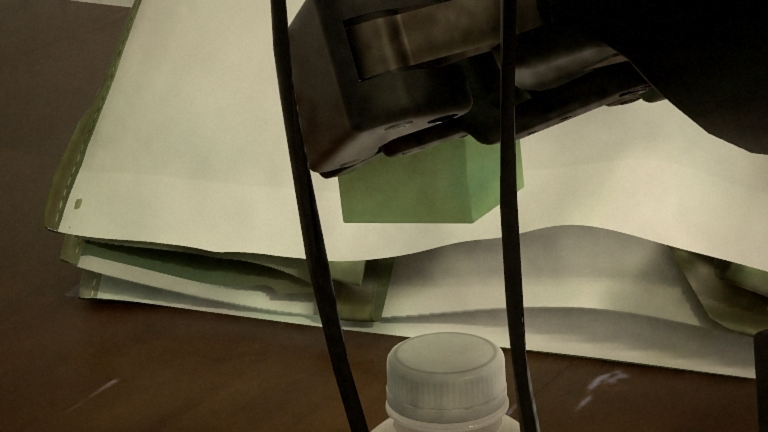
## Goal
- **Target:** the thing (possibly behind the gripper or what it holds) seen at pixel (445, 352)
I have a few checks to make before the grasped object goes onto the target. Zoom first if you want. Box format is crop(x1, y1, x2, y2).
crop(210, 40, 570, 400)
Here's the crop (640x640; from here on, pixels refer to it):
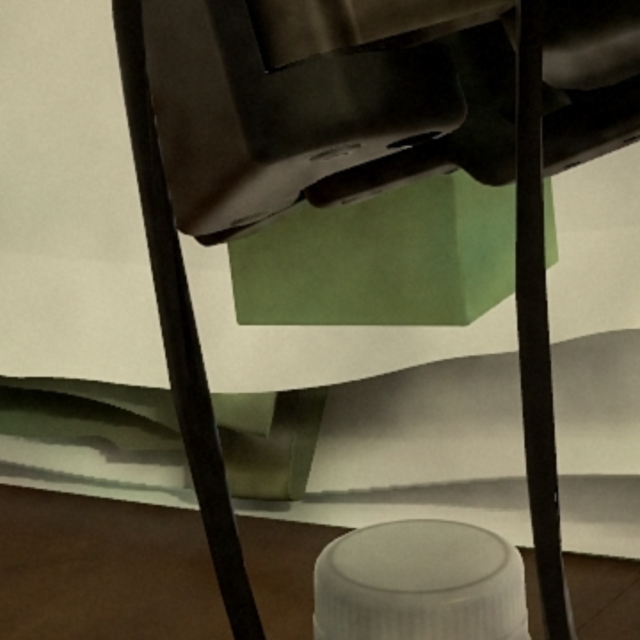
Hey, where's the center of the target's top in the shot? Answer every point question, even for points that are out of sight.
(418, 555)
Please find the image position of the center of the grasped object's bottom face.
(400, 293)
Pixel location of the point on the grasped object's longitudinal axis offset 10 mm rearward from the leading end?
(392, 217)
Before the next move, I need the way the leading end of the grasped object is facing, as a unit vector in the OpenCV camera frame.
[0.11, 0.96, 0.24]
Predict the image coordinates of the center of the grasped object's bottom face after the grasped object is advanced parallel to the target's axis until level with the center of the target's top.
(408, 560)
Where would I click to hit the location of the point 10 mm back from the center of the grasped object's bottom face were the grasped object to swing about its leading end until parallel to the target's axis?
(398, 219)
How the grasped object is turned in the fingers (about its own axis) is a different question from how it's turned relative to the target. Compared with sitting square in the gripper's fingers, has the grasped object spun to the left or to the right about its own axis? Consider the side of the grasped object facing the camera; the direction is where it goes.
Right
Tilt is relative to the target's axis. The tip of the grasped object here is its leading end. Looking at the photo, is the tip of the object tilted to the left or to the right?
To the right.
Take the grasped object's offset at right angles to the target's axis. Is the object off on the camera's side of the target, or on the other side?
the camera's side
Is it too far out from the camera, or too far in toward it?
Too far in toward the camera, 1.7 mm.
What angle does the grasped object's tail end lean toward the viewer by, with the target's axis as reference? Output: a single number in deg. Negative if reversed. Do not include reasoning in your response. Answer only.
-6
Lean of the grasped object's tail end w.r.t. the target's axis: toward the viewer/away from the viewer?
Away
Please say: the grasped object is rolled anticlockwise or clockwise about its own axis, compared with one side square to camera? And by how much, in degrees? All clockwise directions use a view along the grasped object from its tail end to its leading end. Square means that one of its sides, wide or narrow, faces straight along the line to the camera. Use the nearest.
Clockwise, 25°
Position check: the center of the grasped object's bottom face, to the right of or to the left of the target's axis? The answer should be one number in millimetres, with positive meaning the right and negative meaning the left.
-1.3
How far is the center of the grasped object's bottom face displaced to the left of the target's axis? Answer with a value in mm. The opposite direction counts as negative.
1.3
